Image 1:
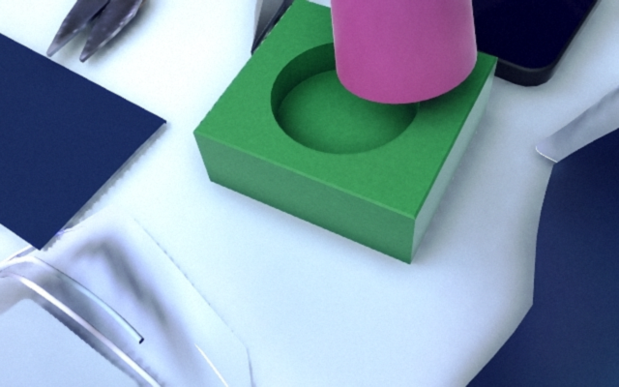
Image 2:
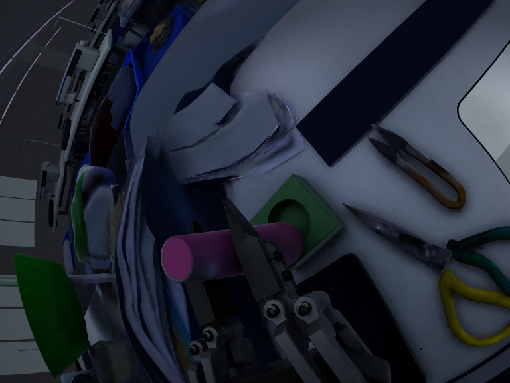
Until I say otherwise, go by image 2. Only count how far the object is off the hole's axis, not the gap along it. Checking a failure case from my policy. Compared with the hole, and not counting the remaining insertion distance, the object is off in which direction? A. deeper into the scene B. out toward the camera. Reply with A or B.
A

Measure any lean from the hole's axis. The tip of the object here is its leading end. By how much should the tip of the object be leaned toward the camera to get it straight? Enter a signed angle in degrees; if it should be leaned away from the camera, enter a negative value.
12°

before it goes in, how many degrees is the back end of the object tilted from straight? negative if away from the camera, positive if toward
+12°

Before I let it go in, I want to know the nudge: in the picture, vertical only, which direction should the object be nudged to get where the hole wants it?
Up

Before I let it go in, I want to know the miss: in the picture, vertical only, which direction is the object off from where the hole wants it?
Down

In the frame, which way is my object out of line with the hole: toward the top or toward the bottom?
bottom
